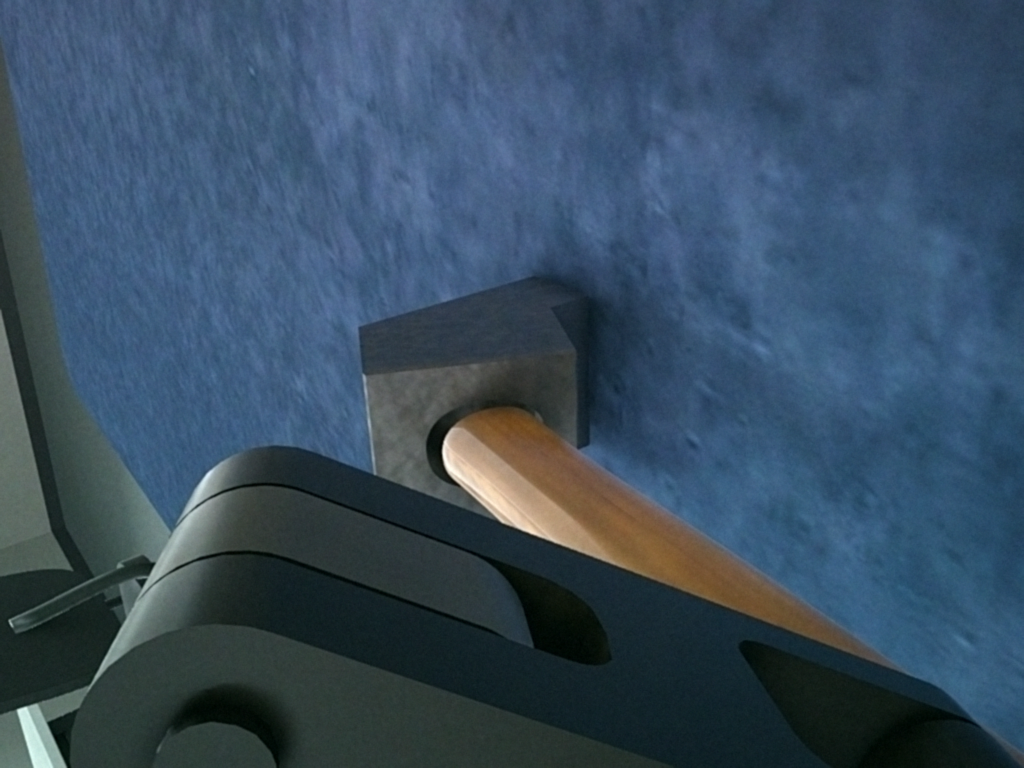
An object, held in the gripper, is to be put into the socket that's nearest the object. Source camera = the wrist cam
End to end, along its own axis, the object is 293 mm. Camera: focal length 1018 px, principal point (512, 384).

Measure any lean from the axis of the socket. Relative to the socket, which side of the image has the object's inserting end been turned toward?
Left
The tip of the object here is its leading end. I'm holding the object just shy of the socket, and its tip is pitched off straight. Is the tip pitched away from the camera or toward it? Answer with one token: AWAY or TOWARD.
AWAY
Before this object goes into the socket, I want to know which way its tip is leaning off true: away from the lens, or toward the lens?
Away from the lens
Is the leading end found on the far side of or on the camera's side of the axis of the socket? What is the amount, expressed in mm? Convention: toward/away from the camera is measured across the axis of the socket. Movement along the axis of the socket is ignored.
2.5 mm to the camera's side
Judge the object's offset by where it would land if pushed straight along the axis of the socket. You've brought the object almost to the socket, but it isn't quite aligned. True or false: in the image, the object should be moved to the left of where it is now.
True
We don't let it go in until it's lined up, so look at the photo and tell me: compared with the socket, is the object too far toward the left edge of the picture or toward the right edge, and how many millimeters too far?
Toward the right edge, 0.9 mm
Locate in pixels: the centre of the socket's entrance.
(487, 444)
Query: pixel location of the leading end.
(490, 444)
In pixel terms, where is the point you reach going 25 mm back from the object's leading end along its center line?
(525, 473)
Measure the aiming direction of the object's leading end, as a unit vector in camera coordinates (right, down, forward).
[-0.34, -0.22, 0.91]
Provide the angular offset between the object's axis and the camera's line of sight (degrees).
25
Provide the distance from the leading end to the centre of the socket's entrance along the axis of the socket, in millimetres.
5.3
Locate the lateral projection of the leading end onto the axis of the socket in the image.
(490, 453)
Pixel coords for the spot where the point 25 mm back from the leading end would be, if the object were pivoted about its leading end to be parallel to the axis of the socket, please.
(506, 493)
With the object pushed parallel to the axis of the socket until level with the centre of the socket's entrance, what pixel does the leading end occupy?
(487, 435)
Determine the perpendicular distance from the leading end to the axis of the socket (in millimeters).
2.7
